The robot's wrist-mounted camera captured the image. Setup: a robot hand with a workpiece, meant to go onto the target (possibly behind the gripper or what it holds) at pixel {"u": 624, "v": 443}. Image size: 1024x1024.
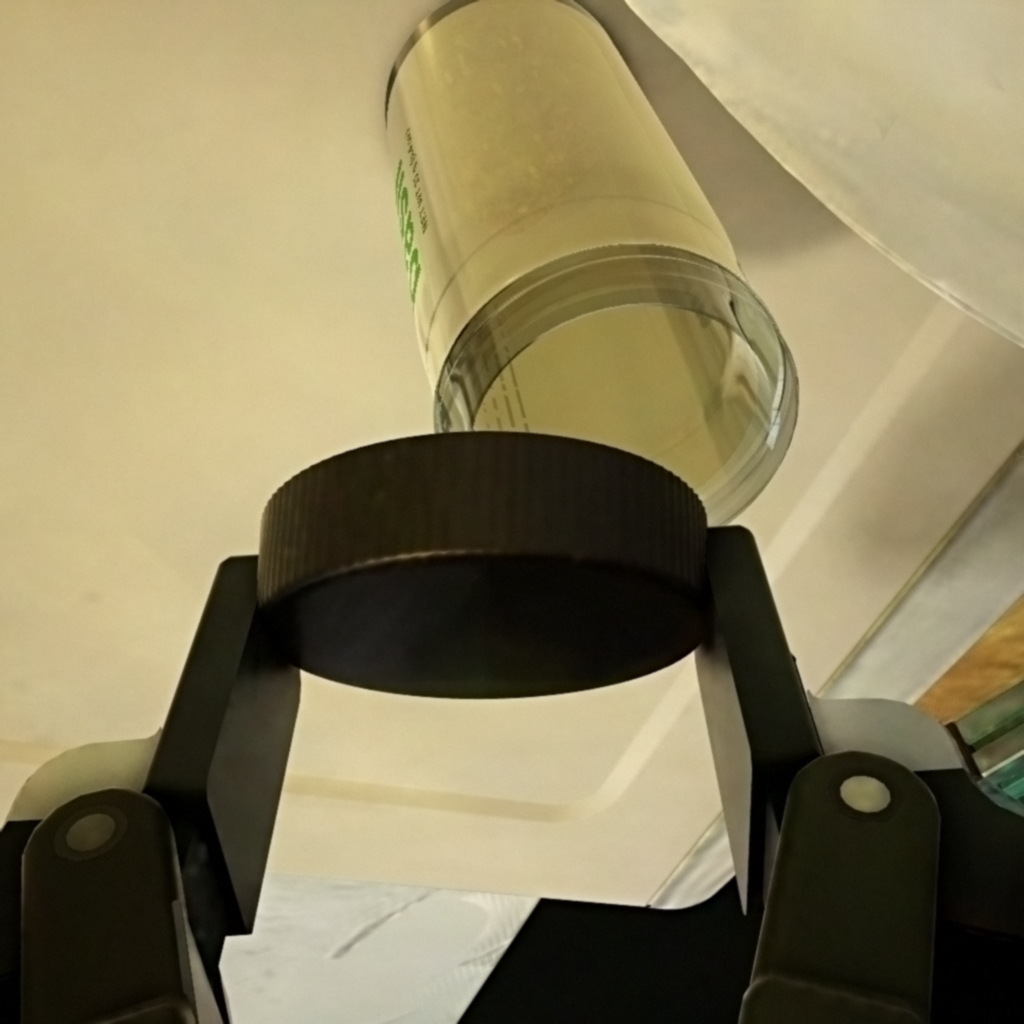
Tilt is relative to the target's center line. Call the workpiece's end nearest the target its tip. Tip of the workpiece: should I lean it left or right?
Left.
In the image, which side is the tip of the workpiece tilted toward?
Right
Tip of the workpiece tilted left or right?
Right
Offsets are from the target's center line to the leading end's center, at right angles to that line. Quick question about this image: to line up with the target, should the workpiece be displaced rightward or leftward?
It should be displaced rightward.
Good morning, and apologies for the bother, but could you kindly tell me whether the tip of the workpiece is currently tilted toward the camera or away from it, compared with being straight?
Toward
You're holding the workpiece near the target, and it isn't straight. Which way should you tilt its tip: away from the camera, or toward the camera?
away
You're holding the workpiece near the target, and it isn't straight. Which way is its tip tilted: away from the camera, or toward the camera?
toward
